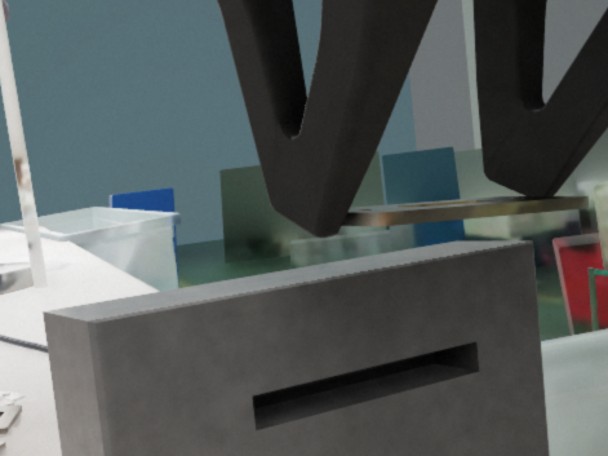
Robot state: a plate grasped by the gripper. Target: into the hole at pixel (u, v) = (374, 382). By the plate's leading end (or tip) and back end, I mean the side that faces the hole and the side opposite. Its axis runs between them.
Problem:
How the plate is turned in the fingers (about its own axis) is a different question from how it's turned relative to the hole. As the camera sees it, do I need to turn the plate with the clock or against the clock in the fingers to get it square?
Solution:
against
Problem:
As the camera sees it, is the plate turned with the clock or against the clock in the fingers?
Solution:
with
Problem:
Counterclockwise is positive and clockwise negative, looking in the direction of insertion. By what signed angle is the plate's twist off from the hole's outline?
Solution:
-3°
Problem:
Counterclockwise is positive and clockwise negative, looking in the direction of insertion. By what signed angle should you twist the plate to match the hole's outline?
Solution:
+3°
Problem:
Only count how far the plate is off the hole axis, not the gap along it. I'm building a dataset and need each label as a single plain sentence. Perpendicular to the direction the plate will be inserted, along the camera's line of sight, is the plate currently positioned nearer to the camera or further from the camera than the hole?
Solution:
It is positioned further from the camera.
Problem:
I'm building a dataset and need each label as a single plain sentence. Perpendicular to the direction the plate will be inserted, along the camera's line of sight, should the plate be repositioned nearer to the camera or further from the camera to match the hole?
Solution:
It should be repositioned nearer to the camera.
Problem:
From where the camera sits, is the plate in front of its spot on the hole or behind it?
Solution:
behind
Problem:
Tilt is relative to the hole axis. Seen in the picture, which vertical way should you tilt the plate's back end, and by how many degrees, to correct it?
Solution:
Up, 2°
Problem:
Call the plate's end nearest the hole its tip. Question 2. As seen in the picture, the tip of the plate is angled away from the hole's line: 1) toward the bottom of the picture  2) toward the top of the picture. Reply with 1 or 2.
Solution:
2
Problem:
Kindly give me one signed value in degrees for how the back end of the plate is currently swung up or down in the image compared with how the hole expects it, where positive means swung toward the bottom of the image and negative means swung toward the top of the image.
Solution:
+2°
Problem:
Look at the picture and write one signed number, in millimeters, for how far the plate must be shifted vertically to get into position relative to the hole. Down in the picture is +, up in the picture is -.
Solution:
+30.7 mm
